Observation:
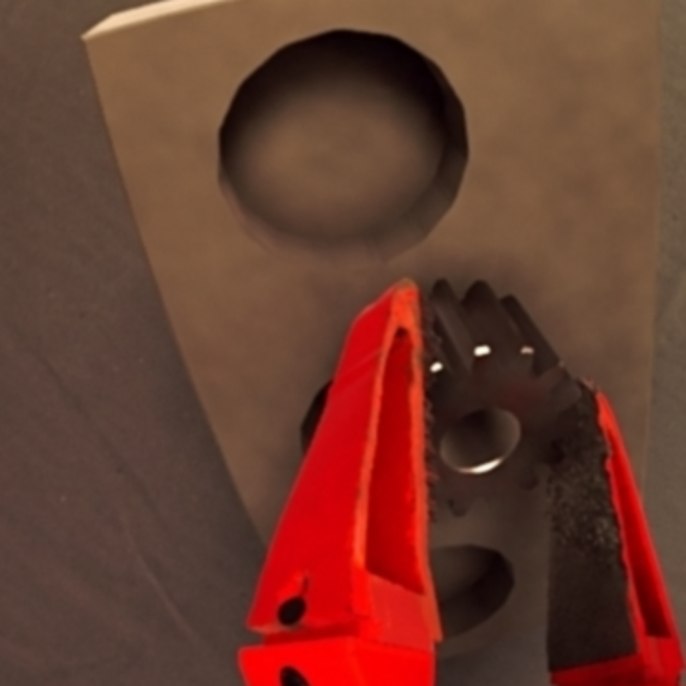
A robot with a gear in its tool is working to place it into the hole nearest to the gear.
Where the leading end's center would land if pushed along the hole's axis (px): [438, 355]
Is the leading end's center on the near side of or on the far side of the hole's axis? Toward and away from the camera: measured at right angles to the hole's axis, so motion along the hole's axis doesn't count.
Near side
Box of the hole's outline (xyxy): [301, 347, 497, 505]
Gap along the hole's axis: 3 mm
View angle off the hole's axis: 41°
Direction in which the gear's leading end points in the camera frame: [-0.33, -0.52, 0.79]
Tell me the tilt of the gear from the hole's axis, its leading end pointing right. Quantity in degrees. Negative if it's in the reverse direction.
0
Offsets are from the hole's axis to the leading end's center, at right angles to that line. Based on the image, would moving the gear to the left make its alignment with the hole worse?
No
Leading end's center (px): [442, 363]
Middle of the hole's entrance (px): [401, 433]
